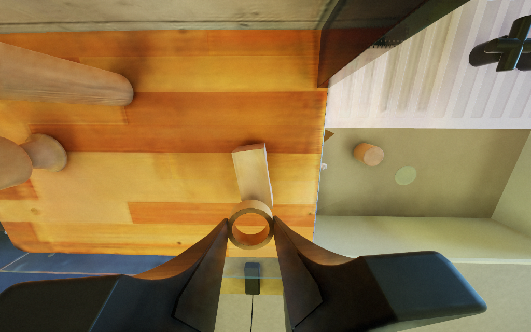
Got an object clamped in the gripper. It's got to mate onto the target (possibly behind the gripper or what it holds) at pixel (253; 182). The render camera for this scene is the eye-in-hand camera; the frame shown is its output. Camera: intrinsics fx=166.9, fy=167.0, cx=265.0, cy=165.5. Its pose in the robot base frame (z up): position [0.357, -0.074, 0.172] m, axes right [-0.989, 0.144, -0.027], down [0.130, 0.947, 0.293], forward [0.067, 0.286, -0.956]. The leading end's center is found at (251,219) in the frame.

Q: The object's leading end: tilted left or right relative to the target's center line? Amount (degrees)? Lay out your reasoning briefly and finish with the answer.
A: Leading end at (251,219)
10 mm back along its center line: (250,226)
If it were straight, that would be at (249,226)
The difference has a component of 1.0 px right
At about 1.17 px/mm, that's 1.0 / 1.17 = 0.9 mm
Its tail end leans asin(0.9 / 10) = 5° that way, so its leading end points left
Answer: 5 degrees left

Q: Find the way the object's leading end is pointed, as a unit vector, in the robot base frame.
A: [0.10, 0.04, -0.99]

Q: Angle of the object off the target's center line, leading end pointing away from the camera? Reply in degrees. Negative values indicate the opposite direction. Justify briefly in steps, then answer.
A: Leading end at (251,219)
10 mm back along its center line: (250,226)
If it were straight, that would be at (249,226)
The difference has a component of 0.8 px closer to the camera
At about 0.99 px/mm, that's 0.8 / 0.99 = 0.8 mm
Its tail end leans asin(0.8 / 10) = 5° that way, so its leading end points farther from the camera
Answer: 5

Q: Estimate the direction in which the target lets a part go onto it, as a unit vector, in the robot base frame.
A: [0.00, 0.00, -1.00]

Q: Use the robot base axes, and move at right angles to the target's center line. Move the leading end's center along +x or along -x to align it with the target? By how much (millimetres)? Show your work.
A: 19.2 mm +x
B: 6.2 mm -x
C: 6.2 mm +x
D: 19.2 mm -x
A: Move right ≈ -5.2 mm, along [-0.94, 0.35, 0.00]
Move farther from the camera ≈ -31.6 mm, along [0.35, 0.94, 0.00]
x: -5.2 × -0.94 + -31.6 × 0.35 = -6.2 mm
Answer: B

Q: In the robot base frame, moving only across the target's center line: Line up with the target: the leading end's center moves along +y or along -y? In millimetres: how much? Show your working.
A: Move right ≈ -5.2 mm, along [-0.94, 0.35, 0.00]
Move farther from the camera ≈ -31.6 mm, along [0.35, 0.94, 0.00]
y: -5.2 × 0.35 + -31.6 × 0.94 = -31.5 mm
Answer: 31.5 mm -y

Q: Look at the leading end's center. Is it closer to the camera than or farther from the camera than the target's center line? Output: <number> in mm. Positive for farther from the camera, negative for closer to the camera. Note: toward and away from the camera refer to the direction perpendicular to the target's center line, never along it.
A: 31.6

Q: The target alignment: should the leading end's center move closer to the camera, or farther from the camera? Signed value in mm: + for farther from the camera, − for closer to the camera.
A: -31.6
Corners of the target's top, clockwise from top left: (231,152), (264,147), (273,208), (243,212)
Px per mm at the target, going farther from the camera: 1.0
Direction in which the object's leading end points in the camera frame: [-0.07, -0.24, 0.97]
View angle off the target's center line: 23 degrees
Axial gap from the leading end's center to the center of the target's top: 11.7 mm
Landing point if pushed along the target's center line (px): (252,212)
